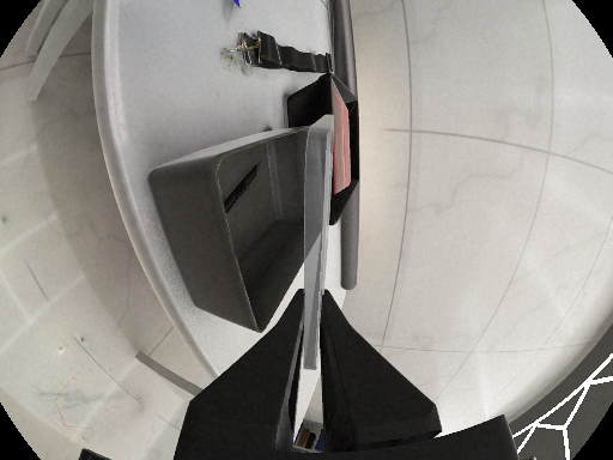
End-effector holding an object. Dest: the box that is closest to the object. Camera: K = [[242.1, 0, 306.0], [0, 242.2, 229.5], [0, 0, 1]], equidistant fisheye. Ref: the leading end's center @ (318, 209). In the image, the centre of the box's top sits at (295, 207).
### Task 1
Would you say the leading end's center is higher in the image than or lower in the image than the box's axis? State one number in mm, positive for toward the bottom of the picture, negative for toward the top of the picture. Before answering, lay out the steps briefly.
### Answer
Leading end at (318, 209), box at (295, 207)
Gap along the axis ≈ 30.4 mm
Pushed straight on, it lands at (283, 207)
Its miss has a component of 0.9 px toward the bottom of the picture
Scale that way ≈ 1.13 px/mm
Offset = 0.9 / 1.13 = 0.8 mm
Answer: 0.8
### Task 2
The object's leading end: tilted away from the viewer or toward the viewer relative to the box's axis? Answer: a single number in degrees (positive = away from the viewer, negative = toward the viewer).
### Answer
-13
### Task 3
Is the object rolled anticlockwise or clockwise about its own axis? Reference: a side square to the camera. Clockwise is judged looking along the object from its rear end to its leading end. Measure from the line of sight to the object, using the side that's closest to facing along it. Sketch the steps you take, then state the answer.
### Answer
Across its leading end, its midline runs from (315, 279) to (321, 117)
Square to the camera, that would run from (313, 295) to (323, 123)
So it's rolled about 24° anticlockwise
Answer: Anticlockwise
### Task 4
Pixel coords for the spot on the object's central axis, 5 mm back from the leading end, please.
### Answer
(325, 210)
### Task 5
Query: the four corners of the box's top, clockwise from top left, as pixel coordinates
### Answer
(211, 157), (319, 123), (324, 225), (259, 339)
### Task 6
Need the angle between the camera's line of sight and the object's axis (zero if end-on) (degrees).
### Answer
88°
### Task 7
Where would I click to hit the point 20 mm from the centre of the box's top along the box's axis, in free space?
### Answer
(315, 208)
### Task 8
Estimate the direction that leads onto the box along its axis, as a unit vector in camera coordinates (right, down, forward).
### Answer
[-0.95, -0.09, 0.31]
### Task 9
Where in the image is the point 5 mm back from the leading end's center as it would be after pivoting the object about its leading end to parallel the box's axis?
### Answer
(324, 210)
